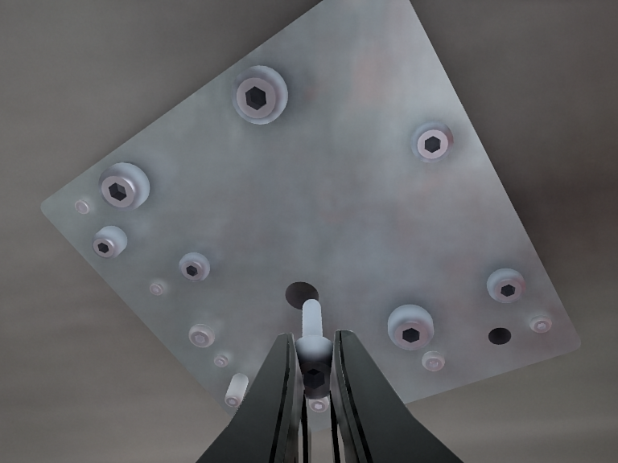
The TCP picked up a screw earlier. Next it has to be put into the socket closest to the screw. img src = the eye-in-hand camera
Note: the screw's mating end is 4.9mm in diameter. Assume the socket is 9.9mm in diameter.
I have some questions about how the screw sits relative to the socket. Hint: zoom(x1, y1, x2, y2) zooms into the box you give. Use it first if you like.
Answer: zoom(230, 230, 390, 390)
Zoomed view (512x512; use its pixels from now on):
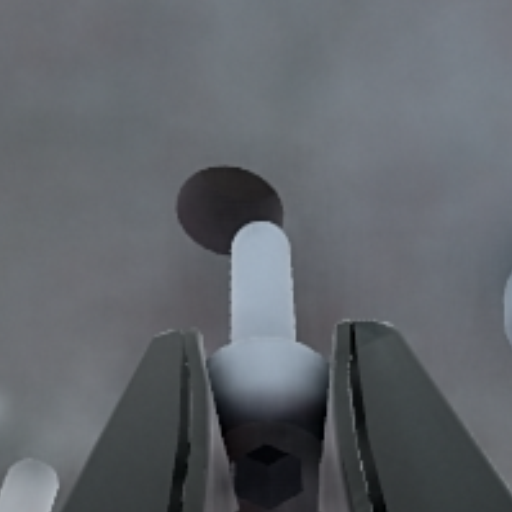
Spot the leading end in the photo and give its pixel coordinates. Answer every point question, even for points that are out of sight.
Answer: (260, 244)
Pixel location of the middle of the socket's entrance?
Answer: (229, 211)
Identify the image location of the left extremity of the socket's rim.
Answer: (176, 198)
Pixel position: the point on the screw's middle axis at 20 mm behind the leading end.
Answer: (264, 377)
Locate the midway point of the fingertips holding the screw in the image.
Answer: (265, 408)
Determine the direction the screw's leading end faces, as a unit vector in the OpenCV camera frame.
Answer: [-0.01, -0.32, 0.95]
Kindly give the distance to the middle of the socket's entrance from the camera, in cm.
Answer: 13.4 cm
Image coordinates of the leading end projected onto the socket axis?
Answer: (214, 269)
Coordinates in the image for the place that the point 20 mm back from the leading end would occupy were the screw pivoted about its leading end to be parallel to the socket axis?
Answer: (221, 410)
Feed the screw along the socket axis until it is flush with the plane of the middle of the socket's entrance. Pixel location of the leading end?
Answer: (273, 187)
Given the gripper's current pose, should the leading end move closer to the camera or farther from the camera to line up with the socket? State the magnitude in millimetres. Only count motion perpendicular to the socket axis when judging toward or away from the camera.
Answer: 3.9 mm farther
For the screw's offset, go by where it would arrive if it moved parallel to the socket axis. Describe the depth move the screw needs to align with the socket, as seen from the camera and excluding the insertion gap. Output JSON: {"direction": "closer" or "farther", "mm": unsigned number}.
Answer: {"direction": "farther", "mm": 3.9}
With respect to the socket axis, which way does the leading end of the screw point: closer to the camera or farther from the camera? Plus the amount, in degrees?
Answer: 11° farther
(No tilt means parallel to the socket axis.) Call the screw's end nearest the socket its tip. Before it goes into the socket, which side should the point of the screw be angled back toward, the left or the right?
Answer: It should be angled back toward the right.
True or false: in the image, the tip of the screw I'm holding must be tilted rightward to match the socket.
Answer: True
